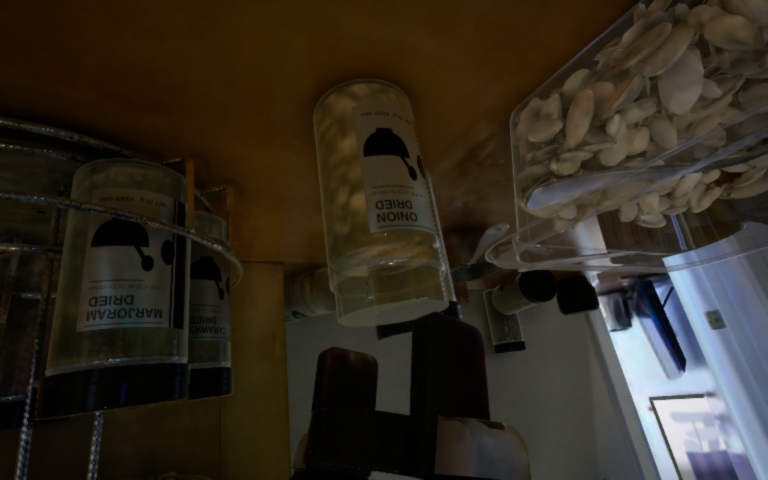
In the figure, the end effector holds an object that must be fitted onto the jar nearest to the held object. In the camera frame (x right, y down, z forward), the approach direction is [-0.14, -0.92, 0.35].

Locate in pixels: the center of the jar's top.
(393, 314)
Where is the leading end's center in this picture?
(388, 426)
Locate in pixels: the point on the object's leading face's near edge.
(389, 411)
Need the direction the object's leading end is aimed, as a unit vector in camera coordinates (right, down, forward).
[0.14, -0.82, 0.55]
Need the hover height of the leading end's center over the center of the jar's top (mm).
33.5 mm
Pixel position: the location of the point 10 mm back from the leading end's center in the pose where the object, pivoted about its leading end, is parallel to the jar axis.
(393, 465)
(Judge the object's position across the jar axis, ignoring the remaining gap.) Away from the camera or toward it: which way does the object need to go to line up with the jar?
away
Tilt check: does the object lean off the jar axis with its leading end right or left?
right
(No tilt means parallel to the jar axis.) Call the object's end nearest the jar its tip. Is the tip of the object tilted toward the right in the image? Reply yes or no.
yes
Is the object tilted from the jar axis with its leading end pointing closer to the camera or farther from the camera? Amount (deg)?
farther, 13°
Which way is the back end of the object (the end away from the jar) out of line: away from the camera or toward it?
Toward it
